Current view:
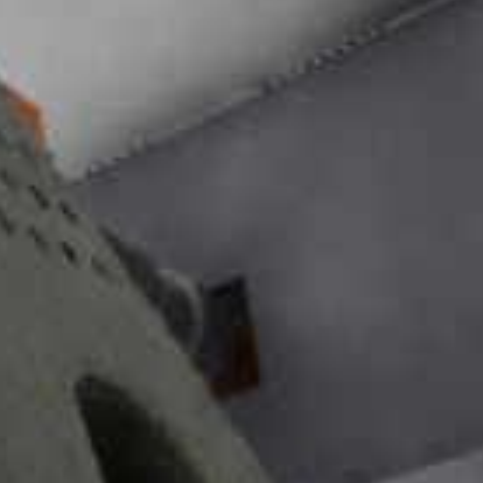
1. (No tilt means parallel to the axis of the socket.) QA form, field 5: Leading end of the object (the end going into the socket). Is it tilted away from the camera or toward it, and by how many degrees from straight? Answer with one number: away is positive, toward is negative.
13°
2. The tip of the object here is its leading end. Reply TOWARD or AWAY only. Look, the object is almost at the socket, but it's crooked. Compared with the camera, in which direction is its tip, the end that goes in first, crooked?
AWAY
